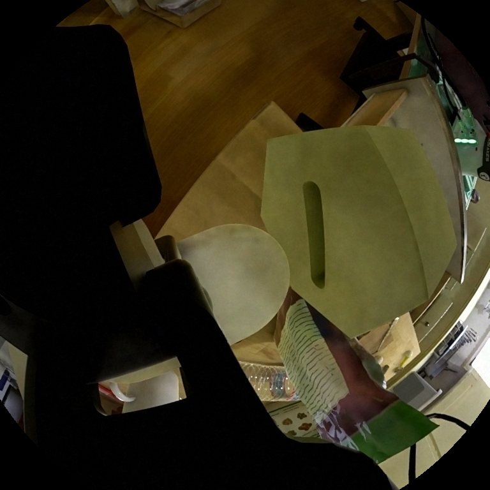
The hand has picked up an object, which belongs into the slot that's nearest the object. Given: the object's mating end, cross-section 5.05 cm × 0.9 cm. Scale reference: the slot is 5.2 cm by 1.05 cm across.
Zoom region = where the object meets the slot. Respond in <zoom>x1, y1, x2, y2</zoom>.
<zoom>160, 160, 380, 380</zoom>
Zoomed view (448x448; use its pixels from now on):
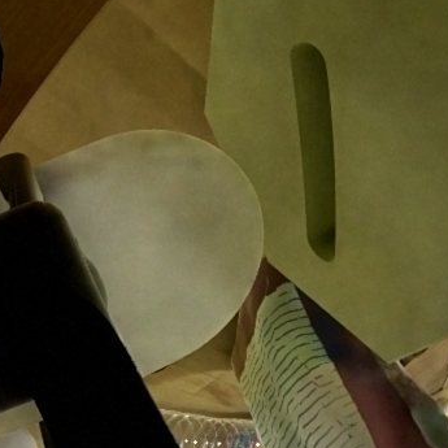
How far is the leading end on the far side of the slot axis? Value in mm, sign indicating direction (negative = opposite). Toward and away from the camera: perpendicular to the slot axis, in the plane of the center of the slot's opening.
4.8
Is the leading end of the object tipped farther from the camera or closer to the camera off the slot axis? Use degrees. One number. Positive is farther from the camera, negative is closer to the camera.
1
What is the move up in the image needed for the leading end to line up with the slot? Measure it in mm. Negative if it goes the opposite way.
2.5
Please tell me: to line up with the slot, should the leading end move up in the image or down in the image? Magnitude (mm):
2.5 mm up
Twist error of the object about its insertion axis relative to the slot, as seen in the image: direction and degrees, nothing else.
counterclockwise 4°
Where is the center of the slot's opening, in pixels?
[317, 165]
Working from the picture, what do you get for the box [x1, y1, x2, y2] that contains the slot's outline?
[291, 42, 335, 261]
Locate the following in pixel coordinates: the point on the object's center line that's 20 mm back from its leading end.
[171, 253]
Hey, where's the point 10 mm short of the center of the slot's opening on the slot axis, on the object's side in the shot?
[281, 183]
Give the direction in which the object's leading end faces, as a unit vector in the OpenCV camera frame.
[0.88, -0.39, 0.29]
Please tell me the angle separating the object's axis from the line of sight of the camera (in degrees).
65
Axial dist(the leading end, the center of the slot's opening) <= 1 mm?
No
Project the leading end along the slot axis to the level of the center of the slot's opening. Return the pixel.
[311, 181]
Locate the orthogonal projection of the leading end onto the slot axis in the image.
[261, 193]
